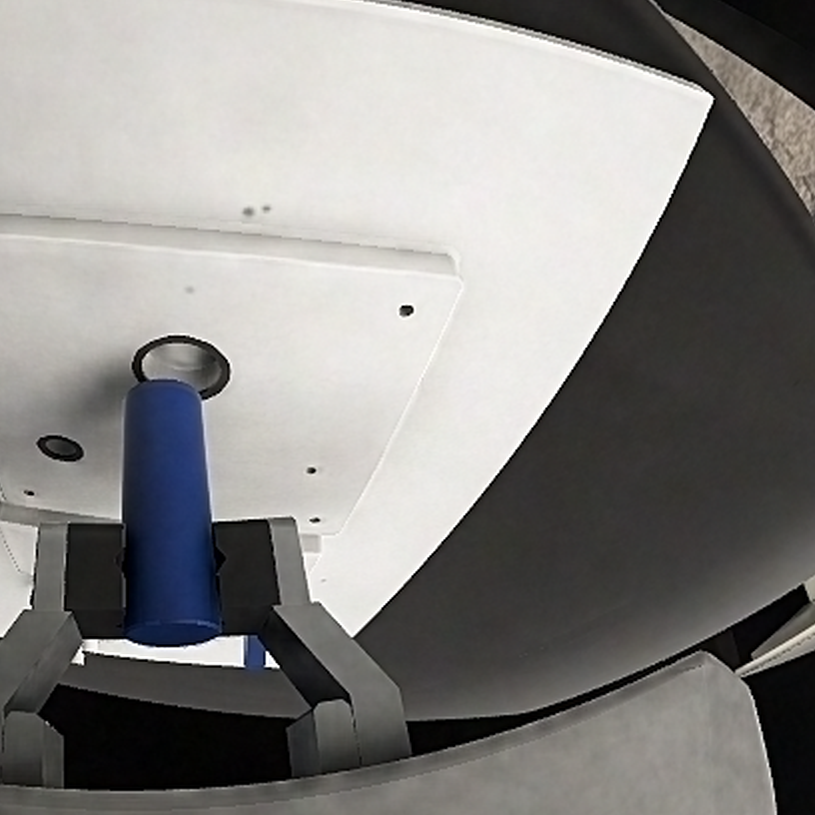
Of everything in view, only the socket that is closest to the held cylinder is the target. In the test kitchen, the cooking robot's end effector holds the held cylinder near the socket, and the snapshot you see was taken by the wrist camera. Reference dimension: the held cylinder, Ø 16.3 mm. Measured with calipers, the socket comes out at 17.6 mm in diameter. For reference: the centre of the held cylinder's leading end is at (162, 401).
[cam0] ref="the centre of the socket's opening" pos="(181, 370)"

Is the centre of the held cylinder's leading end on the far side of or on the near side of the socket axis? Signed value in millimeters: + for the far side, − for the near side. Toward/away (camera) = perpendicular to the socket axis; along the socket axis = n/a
-1.6
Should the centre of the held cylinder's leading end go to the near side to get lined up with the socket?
No
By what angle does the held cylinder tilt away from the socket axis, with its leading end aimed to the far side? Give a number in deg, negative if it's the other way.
0
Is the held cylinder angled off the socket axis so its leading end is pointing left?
Yes
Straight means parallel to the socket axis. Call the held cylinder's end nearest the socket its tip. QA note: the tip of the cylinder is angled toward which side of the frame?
Left
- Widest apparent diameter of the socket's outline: 80 px
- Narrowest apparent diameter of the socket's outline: 52 px
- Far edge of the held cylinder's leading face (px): (159, 424)
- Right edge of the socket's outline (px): (220, 375)
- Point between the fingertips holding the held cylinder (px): (167, 529)
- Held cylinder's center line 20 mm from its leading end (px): (165, 484)
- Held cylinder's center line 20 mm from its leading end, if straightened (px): (151, 483)
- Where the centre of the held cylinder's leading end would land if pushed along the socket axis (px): (167, 364)
